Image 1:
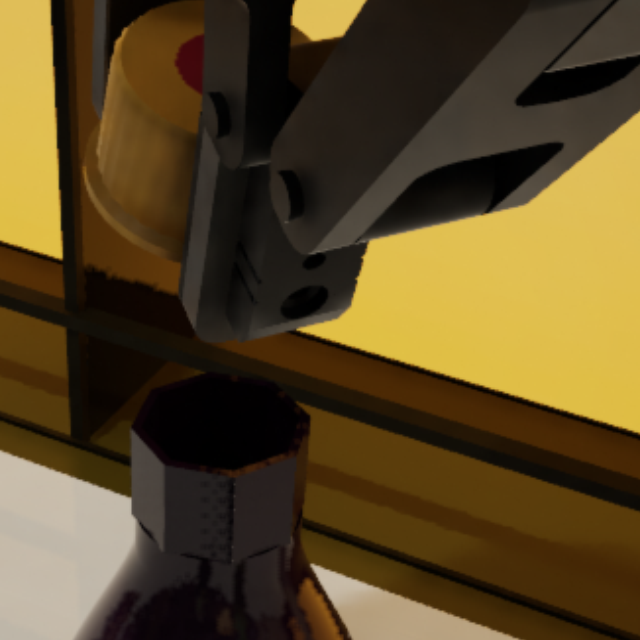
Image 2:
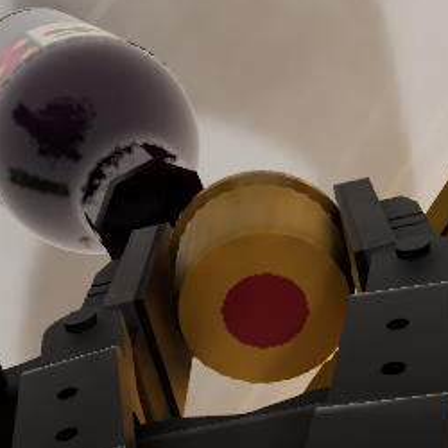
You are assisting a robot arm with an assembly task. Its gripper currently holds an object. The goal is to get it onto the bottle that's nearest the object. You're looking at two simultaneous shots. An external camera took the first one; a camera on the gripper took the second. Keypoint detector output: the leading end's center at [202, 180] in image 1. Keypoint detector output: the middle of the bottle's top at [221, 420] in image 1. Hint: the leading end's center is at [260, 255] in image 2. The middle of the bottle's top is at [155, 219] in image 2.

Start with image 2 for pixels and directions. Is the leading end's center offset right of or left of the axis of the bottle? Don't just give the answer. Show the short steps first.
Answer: Leading end at [260, 255], bottle at [155, 219]
Gap along the axis ≈ 33.3 mm
Pushed straight on, it lands at [207, 205]
Its miss has a component of 52.1 px right
Scale that way ≈ 4.56 px/mm
Offset = 52.1 / 4.56 = 11.4 mm
Final answer: right

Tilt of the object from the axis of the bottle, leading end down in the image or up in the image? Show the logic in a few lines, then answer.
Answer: Leading end at [260, 255]
10 mm back along its center line: [262, 282]
If it were straight, that would be at [280, 274]
The difference has a component of 6.6 px down in the image
At about 5.45 px/mm, that's 6.6 / 5.45 = 1.2 mm
Its rear end leans asin(1.2 / 10) = 7° that way, so its leading end points up in the image
Final answer: up

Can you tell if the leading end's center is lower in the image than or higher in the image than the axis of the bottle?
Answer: higher
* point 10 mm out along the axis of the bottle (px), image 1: [223, 364]
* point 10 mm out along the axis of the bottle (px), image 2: [167, 233]
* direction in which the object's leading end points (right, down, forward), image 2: [-0.03, -0.47, 0.88]
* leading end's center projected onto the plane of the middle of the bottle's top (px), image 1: [199, 377]
